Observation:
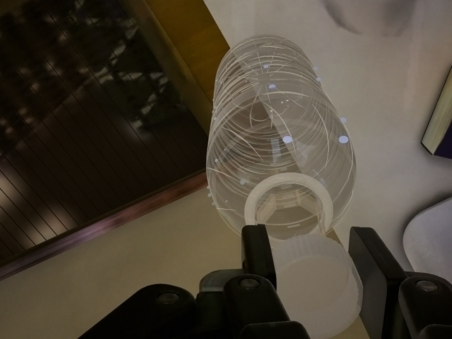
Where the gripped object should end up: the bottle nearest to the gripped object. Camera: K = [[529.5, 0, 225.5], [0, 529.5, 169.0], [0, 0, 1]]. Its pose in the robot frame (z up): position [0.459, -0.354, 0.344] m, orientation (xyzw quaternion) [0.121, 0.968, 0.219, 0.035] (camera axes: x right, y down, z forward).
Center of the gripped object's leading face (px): (307,276)

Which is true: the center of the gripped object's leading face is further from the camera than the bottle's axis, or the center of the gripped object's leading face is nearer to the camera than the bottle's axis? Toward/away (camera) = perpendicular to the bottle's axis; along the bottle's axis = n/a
Further

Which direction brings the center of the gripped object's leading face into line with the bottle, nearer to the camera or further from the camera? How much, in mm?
Nearer, 4.6 mm
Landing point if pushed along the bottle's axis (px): (300,242)

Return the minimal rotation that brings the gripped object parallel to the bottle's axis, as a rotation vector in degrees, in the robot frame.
[-7, 3, 0]
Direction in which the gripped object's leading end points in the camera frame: [0.00, -0.31, 0.95]
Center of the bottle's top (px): (292,232)
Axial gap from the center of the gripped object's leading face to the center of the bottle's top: 18.9 mm

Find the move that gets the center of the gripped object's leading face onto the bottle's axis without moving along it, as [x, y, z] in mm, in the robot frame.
[2.1, -4.7, 0.0]

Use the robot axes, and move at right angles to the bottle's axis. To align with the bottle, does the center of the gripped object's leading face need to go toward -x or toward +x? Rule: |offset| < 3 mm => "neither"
neither

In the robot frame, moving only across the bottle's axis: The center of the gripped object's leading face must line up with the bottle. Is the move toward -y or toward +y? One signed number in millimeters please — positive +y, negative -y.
-4.7

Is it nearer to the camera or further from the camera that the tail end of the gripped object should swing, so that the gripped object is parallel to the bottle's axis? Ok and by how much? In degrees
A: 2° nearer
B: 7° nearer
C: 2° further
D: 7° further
D
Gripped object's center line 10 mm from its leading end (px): (312,293)
